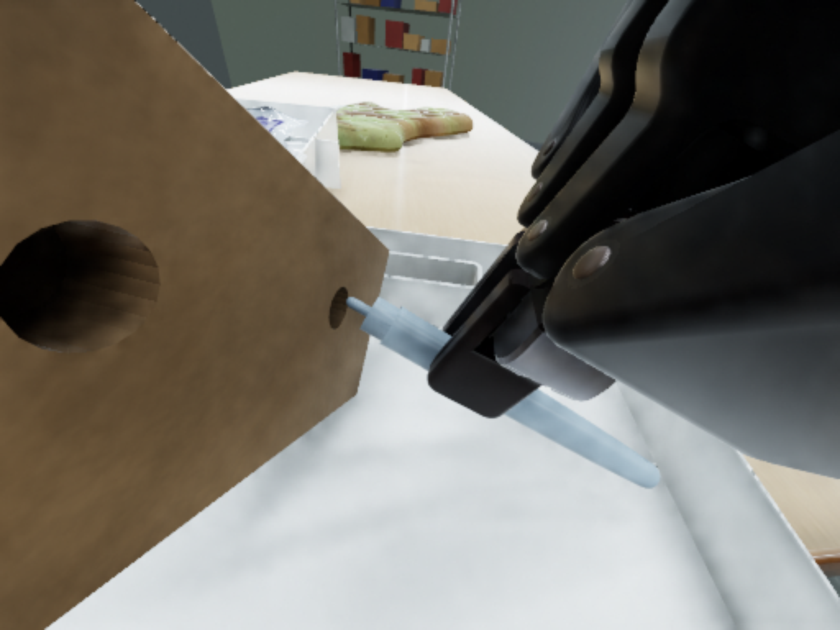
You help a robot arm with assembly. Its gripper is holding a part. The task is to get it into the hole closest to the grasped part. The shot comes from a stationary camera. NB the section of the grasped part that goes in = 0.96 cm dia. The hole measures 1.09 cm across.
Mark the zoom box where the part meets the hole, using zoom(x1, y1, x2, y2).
zoom(310, 220, 480, 390)
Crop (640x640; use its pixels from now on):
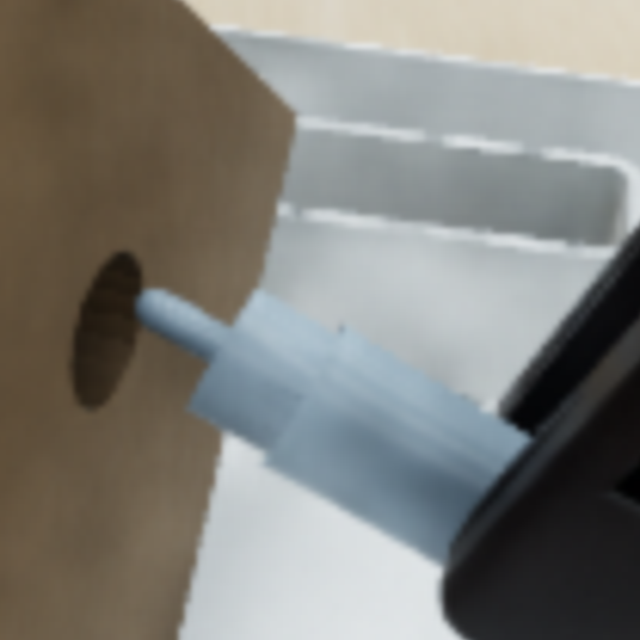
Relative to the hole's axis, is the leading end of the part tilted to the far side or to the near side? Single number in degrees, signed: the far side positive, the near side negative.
-14
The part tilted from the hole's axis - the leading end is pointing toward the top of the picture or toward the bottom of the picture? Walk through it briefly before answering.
Leading end at (137,298)
20 mm back along its center line: (389,446)
If it were straight, that would be at (422,365)
The difference has a component of 88.3 px toward the bottom of the picture
At about 14.78 px/mm, that's 88.3 / 14.78 = 6.0 mm
Its tail end leans asin(6.0 / 20) = 17° that way, so its leading end points toward the top of the picture
=> Up
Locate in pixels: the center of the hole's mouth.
(109,331)
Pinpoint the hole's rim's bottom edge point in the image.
(89,411)
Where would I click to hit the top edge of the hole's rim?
(128,251)
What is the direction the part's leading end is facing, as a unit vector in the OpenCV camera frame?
[-0.85, -0.51, -0.11]
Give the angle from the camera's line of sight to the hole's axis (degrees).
68
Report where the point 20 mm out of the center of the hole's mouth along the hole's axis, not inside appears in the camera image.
(395,399)
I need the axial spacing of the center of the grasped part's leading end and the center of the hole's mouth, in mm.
1.1
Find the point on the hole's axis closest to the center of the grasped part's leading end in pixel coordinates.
(125,334)
